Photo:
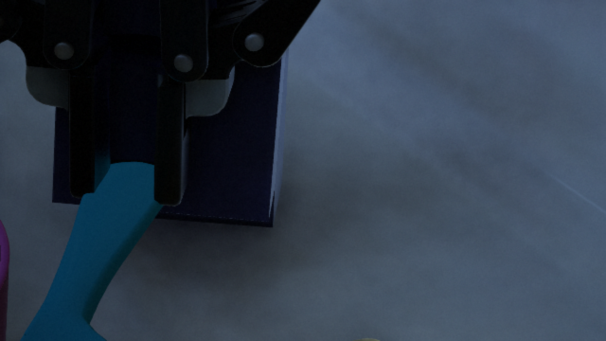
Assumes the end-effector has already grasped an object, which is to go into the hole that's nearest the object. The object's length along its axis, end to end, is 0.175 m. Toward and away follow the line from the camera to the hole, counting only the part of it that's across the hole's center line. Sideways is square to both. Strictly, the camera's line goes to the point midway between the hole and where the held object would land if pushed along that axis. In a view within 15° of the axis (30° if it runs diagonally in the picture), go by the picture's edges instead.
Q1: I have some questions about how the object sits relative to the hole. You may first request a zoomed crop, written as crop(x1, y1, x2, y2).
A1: crop(30, 100, 240, 310)
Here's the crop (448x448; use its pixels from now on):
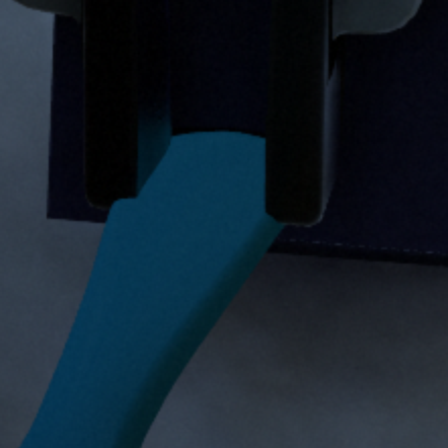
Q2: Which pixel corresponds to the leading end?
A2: [232, 146]
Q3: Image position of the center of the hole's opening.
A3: [227, 159]
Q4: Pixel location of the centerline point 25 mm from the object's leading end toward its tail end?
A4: [198, 210]
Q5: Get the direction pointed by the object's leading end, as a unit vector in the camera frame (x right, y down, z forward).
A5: [0.05, -0.33, 0.94]
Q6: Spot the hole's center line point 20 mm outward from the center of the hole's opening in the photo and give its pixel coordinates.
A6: [204, 198]
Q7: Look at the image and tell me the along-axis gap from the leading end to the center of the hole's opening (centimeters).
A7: 0.25
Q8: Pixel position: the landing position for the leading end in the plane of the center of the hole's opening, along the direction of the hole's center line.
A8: [235, 141]
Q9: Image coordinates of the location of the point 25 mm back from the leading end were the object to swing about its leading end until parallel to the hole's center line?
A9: [203, 194]
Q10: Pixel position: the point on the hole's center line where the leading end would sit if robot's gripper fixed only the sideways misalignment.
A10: [225, 164]
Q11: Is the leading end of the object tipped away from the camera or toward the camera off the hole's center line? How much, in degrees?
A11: 5 degrees toward
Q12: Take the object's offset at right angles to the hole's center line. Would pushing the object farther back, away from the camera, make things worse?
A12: No
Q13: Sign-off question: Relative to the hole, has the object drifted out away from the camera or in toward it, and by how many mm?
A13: In toward the camera, 2.8 mm
